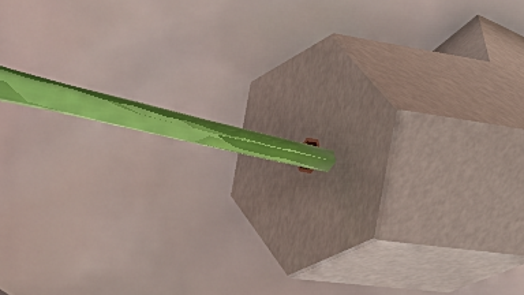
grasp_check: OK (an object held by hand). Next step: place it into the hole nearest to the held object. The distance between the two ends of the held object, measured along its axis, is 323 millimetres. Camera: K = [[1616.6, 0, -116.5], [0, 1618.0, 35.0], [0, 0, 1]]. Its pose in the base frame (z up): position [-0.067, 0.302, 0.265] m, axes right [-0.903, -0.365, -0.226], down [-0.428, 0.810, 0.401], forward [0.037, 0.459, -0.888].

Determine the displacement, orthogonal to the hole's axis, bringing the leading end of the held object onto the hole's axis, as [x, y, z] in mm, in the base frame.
[3.2, 3.3, -4.8]

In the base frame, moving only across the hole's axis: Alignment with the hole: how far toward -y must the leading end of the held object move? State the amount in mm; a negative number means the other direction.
-3

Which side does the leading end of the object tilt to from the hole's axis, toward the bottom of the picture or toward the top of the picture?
down

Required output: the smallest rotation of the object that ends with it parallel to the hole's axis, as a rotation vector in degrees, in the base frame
[-5, 6, 8]

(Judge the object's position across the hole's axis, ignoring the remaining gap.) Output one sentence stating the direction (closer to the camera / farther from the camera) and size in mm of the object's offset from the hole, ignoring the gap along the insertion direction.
The object is 7 mm closer to the camera.

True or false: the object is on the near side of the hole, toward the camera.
True

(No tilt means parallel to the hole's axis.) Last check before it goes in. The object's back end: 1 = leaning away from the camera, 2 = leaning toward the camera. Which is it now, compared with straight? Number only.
2

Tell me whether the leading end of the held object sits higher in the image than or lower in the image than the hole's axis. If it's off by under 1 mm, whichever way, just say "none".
none

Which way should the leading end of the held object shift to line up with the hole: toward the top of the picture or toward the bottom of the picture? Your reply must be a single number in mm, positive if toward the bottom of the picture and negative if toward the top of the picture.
0

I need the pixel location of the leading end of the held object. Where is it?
(329, 161)

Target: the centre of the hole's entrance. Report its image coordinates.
(308, 155)

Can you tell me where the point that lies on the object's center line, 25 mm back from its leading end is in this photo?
(224, 135)

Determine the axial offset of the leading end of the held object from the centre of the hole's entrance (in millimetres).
2

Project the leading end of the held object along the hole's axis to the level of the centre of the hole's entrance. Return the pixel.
(338, 162)

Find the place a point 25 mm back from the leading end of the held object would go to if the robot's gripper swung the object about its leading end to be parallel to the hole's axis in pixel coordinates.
(200, 144)

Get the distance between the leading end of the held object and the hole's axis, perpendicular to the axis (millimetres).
7

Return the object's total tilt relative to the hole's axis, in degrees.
11
